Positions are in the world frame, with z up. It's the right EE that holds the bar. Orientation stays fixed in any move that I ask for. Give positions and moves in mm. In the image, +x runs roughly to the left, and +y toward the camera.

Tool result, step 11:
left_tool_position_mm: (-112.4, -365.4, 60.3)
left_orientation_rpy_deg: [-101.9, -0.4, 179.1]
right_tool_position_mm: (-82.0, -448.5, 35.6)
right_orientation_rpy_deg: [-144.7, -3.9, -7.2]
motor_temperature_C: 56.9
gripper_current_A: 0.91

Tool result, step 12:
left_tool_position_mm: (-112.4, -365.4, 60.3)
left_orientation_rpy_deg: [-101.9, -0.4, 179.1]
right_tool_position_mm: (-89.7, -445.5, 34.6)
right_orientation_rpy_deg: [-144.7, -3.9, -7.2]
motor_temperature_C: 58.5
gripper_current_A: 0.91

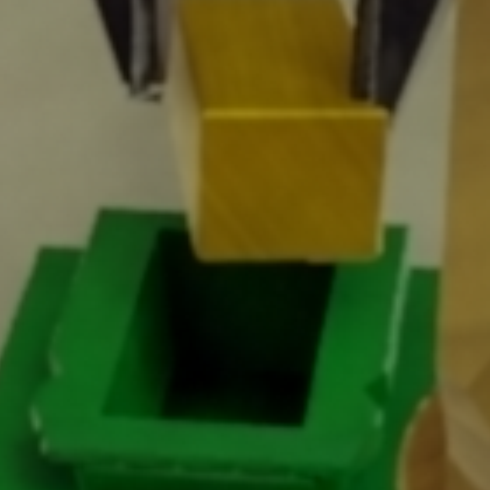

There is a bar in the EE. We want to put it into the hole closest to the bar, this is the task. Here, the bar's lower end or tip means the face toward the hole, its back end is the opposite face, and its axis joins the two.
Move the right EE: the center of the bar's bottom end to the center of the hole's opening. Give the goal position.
(-85.7, -434.5, 28.5)
